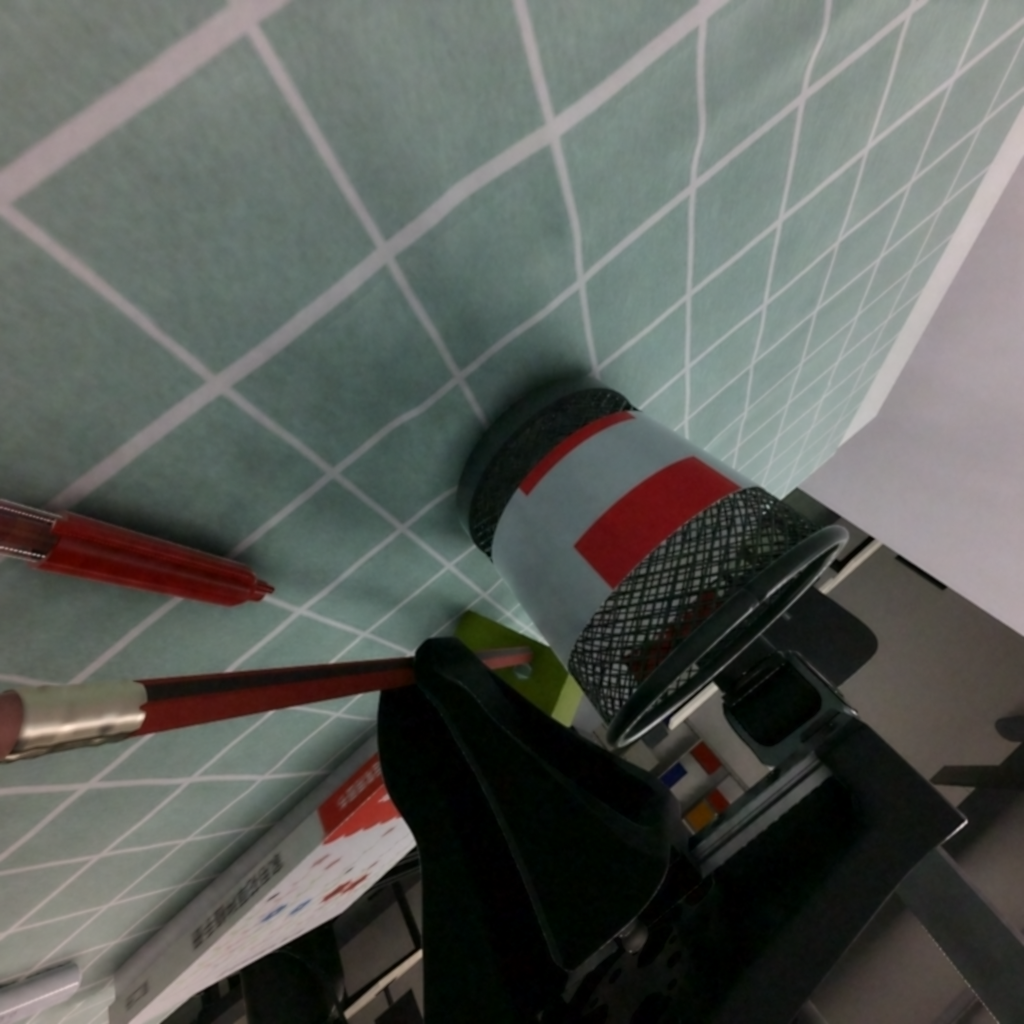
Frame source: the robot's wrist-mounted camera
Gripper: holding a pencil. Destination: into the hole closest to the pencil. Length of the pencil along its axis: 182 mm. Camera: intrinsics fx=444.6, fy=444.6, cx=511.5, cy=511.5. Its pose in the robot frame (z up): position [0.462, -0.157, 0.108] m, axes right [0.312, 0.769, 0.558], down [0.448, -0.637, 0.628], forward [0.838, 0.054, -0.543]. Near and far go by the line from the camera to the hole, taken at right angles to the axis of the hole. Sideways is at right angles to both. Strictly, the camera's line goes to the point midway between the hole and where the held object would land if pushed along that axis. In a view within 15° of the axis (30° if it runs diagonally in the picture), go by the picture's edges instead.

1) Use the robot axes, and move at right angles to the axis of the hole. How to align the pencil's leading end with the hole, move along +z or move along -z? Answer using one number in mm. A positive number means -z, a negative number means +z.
-3.5
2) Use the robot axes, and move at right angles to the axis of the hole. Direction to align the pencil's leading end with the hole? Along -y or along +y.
-y
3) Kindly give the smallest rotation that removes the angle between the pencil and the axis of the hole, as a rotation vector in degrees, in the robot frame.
[0, -8, -9]
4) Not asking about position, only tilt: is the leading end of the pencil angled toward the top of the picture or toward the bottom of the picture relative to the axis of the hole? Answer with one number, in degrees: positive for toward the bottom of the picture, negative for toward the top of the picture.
-12
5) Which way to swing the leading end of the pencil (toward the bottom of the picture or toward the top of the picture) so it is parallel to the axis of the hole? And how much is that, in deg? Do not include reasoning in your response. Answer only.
12° down
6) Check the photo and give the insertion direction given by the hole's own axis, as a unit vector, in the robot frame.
[1.00, 0.00, 0.00]
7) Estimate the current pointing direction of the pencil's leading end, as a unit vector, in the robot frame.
[0.98, 0.16, -0.14]
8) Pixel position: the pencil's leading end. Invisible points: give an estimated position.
(525, 654)
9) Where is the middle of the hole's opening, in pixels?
(522, 669)
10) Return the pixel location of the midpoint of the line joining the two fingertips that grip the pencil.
(414, 656)
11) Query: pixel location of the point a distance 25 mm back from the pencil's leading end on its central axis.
(506, 657)
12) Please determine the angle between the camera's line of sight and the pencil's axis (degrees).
19
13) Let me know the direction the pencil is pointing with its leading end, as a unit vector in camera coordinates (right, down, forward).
[0.35, 0.25, 0.90]
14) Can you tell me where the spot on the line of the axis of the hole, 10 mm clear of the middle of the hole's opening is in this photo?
(516, 666)
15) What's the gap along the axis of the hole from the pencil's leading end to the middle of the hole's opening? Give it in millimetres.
3.5 mm
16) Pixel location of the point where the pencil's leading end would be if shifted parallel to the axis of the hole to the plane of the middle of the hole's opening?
(527, 655)
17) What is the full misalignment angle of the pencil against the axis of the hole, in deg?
12
